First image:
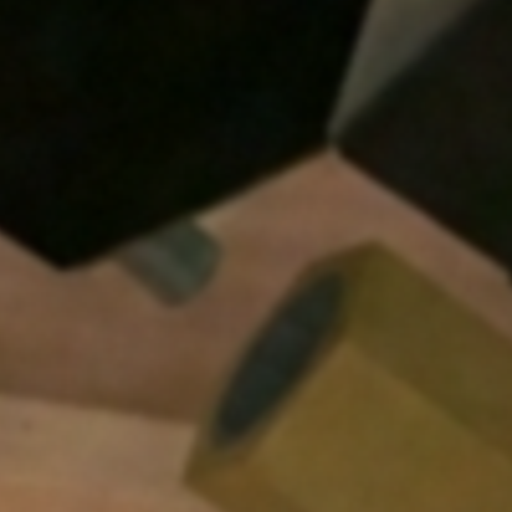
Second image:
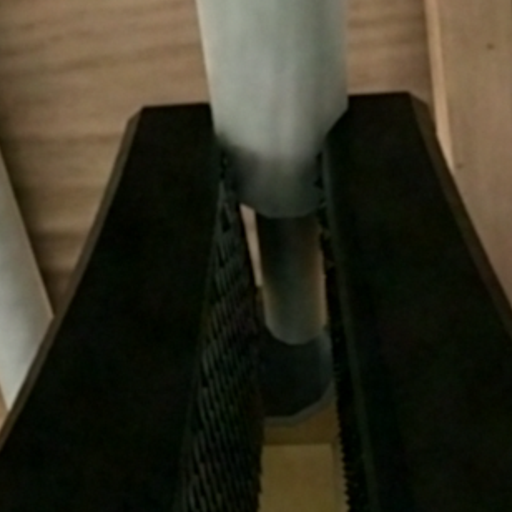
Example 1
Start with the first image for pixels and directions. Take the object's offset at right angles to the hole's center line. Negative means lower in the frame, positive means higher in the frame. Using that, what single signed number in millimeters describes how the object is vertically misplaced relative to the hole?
+1.1 mm
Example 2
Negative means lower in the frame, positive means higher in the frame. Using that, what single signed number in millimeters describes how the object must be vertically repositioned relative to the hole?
-1.1 mm
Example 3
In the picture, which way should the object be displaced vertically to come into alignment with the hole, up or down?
Down
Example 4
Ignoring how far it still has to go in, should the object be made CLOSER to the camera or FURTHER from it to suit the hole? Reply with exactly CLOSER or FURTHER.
CLOSER
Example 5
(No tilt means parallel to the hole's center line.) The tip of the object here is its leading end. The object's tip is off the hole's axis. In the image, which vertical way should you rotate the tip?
Up
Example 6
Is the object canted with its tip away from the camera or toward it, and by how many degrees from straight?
Tip away from the camera, 4°
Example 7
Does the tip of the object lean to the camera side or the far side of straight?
It leans to the far side, by 4°.
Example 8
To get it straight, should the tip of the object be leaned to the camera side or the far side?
Lean it 4° to the camera side.
